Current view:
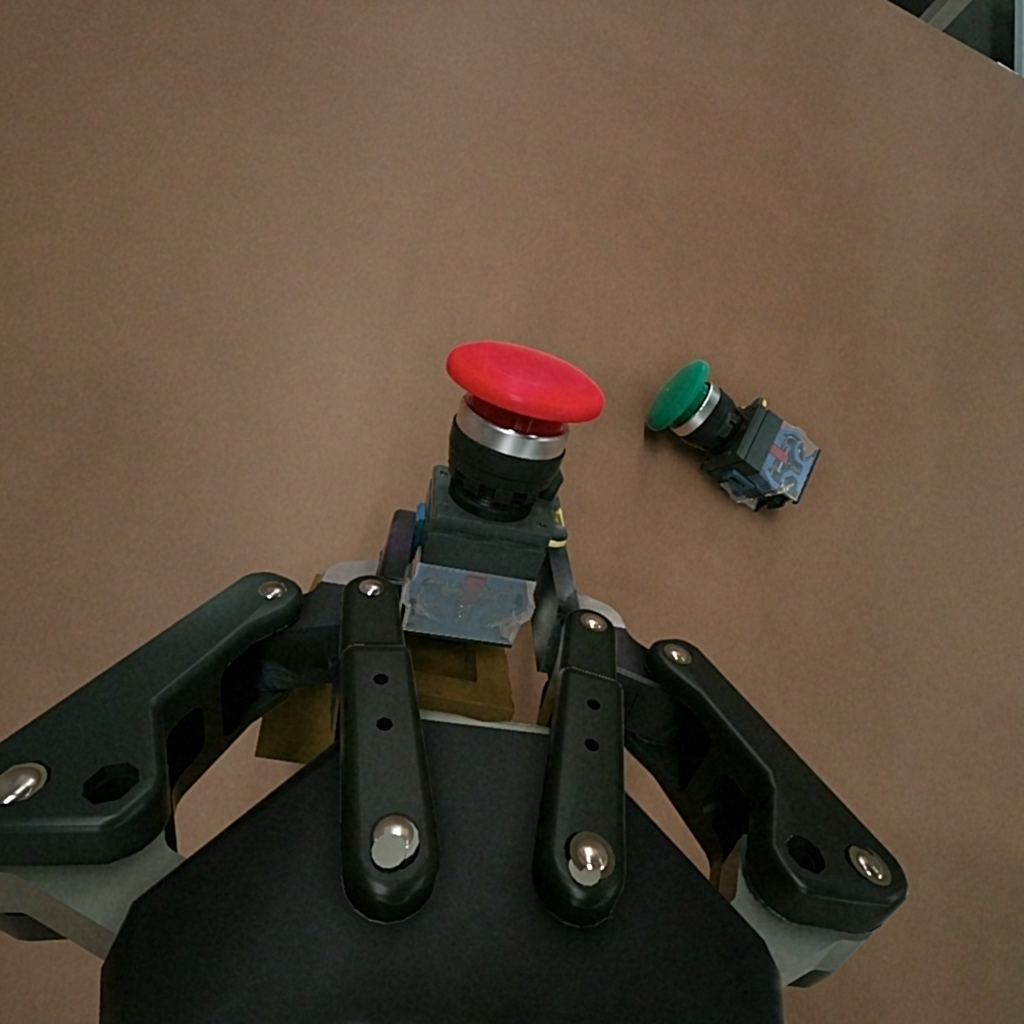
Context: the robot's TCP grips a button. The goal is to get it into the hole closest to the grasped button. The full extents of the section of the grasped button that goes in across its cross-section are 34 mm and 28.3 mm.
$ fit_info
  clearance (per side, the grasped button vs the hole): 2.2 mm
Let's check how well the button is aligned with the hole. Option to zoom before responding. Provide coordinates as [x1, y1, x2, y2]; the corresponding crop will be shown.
[170, 250, 670, 750]
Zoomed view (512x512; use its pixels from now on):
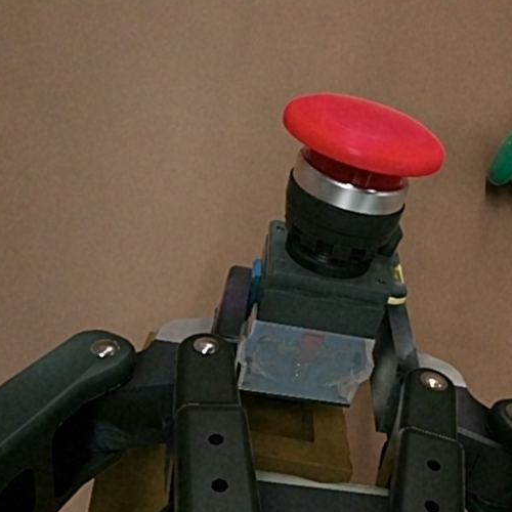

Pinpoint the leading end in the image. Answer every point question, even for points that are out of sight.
(292, 369)

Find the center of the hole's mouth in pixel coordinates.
(250, 395)

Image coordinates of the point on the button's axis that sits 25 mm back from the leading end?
(312, 302)

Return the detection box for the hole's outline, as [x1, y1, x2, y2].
[175, 353, 314, 442]

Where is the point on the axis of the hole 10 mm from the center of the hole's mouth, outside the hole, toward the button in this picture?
(259, 366)

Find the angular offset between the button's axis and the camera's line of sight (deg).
49

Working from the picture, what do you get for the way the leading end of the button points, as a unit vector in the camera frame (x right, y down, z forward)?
[-0.28, 0.83, 0.49]

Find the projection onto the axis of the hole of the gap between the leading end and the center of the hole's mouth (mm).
9.9

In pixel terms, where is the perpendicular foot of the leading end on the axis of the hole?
(258, 367)

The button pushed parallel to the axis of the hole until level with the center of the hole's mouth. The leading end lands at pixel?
(283, 396)

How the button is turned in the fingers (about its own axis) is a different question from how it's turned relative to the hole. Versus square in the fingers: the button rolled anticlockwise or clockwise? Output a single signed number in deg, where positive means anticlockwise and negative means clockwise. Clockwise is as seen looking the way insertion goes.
4

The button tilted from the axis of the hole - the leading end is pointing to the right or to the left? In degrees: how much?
1° right

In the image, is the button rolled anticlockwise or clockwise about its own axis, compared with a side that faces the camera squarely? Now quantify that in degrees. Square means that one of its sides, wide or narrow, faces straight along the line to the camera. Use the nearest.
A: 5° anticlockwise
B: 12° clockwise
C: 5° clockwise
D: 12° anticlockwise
D

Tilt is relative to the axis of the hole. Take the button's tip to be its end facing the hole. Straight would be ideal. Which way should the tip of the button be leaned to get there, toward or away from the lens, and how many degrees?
Toward the lens, 10°

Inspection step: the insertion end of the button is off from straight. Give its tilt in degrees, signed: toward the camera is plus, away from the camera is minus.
-10°

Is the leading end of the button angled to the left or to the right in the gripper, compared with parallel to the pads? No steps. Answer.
left

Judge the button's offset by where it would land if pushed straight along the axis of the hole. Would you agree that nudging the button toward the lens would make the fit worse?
No

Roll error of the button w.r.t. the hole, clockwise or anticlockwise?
anticlockwise

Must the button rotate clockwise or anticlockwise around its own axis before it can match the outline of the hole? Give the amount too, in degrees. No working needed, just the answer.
3° clockwise
